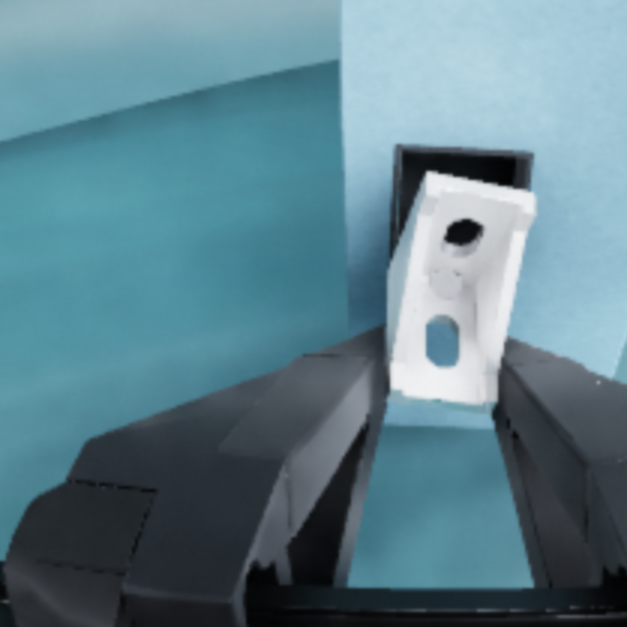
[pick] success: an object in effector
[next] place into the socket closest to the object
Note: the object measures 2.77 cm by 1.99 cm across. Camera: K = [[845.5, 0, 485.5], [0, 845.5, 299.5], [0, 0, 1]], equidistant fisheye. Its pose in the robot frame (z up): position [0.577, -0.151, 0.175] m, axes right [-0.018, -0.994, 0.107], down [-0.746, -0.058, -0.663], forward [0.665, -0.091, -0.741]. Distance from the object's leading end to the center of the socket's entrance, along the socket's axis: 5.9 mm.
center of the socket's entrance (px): (457, 220)
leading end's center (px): (458, 232)
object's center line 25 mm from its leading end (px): (458, 355)
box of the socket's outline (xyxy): [394, 150, 531, 281]
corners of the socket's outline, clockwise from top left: (396, 150), (531, 158), (511, 281), (394, 275)
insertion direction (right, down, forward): [-0.02, -0.75, 0.67]
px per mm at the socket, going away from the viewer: 4.0
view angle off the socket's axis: 43°
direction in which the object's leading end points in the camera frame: [-0.02, -0.83, 0.56]
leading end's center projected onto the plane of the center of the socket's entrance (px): (459, 209)
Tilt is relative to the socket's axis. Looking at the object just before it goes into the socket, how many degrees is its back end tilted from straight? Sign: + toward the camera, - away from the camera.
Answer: -8°
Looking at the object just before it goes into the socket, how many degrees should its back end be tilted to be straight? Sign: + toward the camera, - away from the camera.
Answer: +8°
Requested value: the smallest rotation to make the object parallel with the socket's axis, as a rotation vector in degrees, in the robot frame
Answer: [0, 8, -1]
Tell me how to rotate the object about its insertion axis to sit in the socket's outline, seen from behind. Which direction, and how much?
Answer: Counterclockwise, 11 degrees
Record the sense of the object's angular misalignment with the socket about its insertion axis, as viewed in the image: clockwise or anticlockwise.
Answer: clockwise
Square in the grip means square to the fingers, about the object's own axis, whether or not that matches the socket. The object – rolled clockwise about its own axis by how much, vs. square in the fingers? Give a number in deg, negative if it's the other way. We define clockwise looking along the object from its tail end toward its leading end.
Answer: 14
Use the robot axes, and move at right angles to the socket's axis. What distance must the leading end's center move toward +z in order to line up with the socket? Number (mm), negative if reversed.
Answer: -2.6
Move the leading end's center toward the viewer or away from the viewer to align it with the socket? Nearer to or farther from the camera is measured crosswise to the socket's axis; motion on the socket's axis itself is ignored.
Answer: away
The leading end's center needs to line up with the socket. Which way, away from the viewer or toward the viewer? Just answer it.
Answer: away
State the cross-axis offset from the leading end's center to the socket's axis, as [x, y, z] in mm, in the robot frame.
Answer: [0.0, 0.0, -2.6]
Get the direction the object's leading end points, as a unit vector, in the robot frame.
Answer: [0.99, 0.01, 0.13]
